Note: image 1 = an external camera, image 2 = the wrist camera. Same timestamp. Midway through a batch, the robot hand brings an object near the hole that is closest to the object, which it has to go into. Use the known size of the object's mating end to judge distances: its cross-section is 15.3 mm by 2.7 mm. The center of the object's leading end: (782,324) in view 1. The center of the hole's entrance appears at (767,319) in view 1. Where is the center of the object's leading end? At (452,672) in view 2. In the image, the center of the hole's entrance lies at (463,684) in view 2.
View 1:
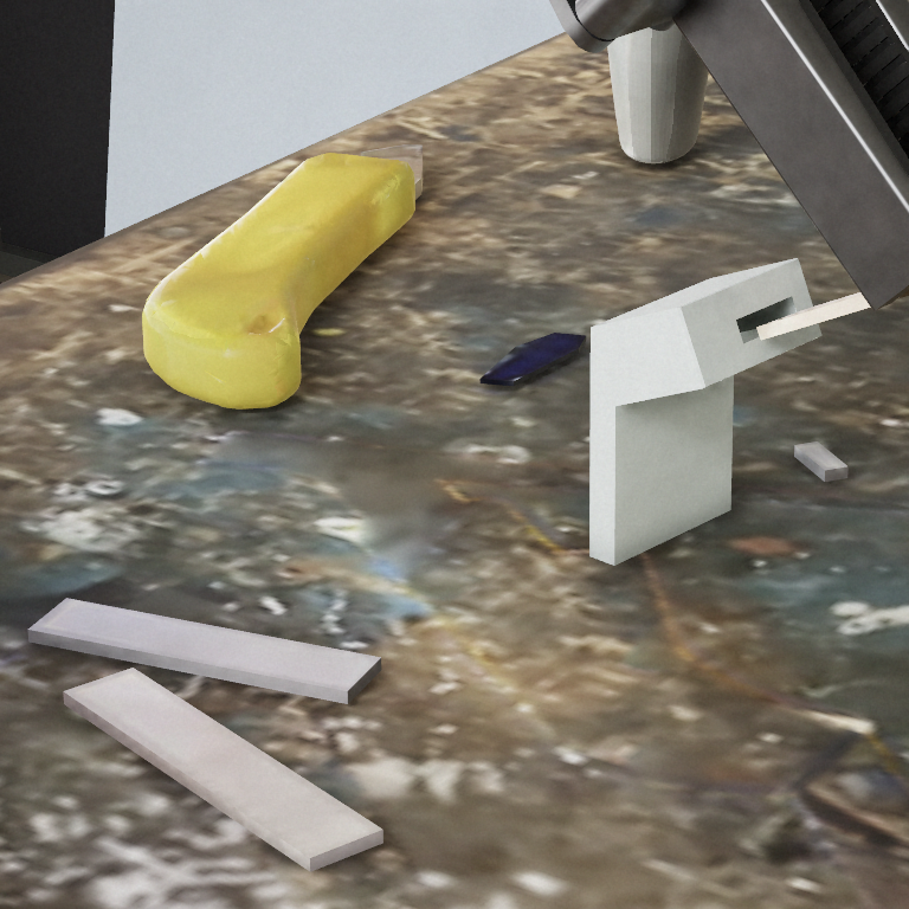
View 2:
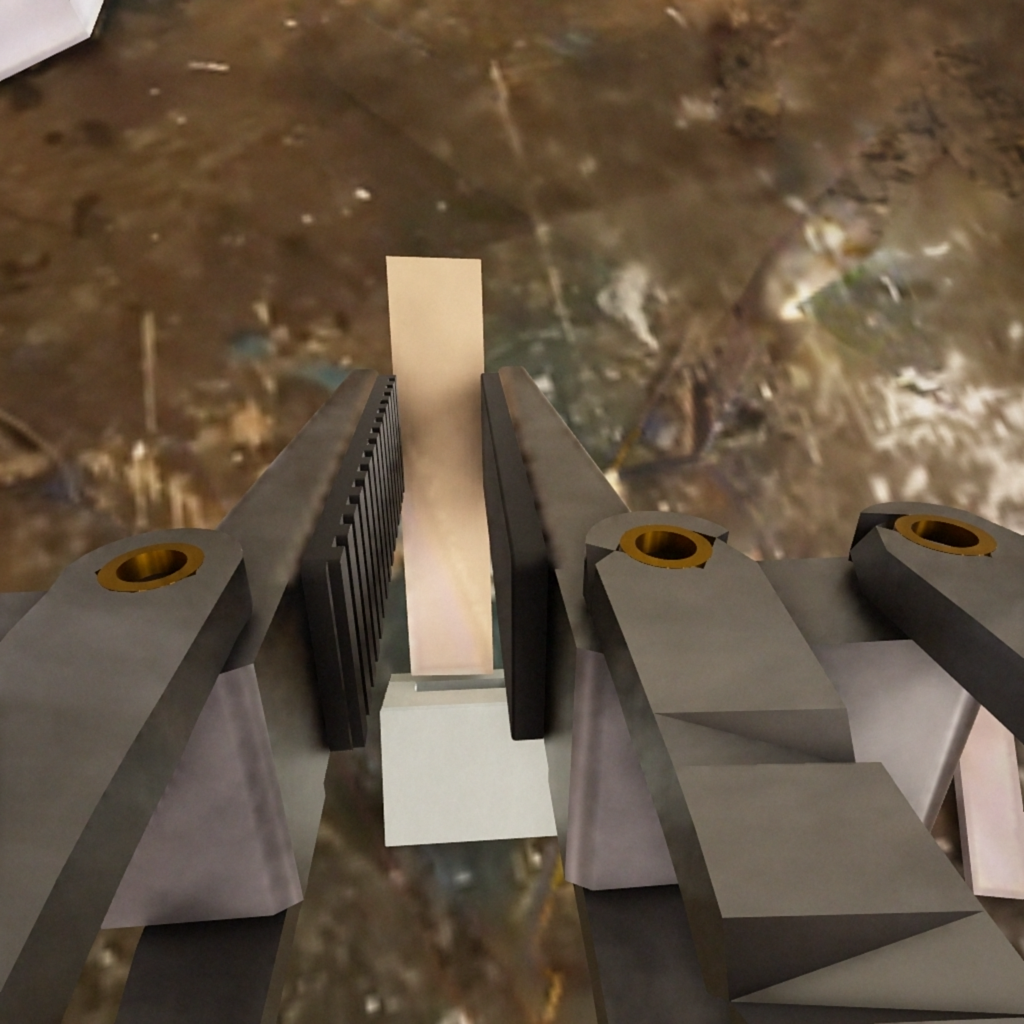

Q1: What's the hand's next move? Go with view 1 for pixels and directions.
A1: Tilt the object's rear end 4° down in the image, pivoting on its leading end. Shift the object 1.6 mm up in the image and 2.1 mm towards the camera. Then push it straight in.
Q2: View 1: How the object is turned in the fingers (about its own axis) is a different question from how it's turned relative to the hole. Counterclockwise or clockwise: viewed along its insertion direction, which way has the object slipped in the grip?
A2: It has slipped clockwise in the grip.
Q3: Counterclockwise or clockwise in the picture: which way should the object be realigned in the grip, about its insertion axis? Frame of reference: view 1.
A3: counterclockwise
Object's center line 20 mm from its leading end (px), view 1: (856,302)
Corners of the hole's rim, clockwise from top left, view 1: (735,319), (791,296), (799,319), (743,343)
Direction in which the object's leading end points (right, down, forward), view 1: [-0.64, 0.19, 0.74]
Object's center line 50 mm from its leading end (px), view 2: (442,402)
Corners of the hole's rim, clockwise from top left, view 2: (416,681), (509,677), (511,687), (414,692)
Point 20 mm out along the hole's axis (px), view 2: (460,578)
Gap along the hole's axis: 1.7 mm
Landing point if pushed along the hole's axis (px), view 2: (453,681)
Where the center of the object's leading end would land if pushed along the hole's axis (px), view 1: (776,326)
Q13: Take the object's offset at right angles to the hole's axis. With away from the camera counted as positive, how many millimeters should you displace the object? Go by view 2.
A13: -1.9 mm
